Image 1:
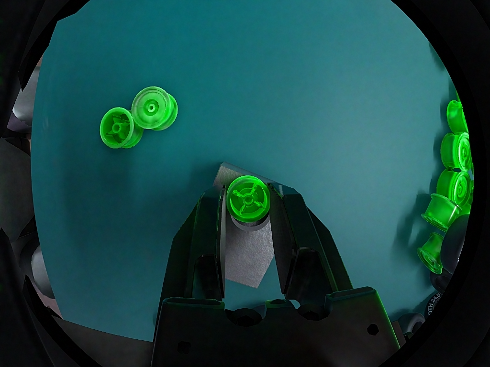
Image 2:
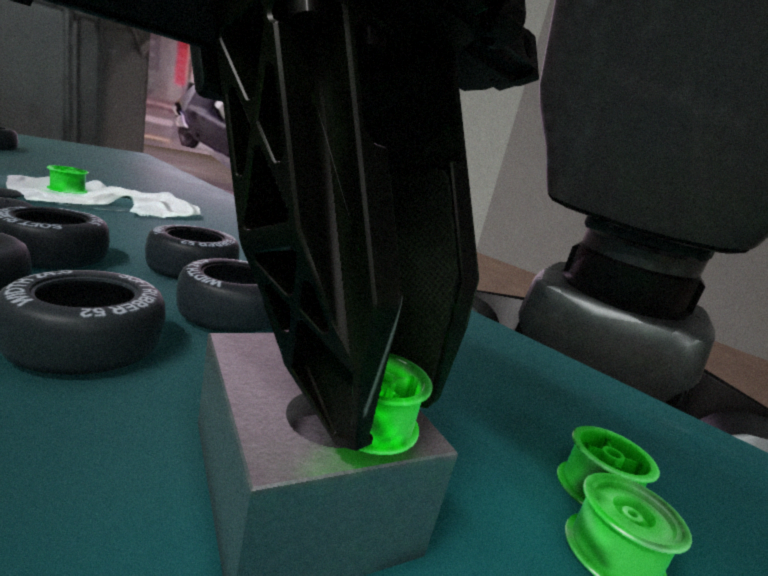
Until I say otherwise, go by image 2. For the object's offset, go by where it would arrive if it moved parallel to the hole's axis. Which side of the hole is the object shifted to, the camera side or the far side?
The camera side, 4.0 mm.

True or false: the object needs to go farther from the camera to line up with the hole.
True

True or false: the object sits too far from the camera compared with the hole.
False

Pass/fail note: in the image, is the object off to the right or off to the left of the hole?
Off to the right

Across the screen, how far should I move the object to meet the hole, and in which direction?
8.9 mm to the left

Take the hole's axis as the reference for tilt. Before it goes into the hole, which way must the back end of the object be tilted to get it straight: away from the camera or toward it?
The back end must be tilted 2° away from the camera.

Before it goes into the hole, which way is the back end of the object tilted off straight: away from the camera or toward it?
The back end is tilted 2° toward the camera.

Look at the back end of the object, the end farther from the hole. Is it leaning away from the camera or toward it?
Toward it
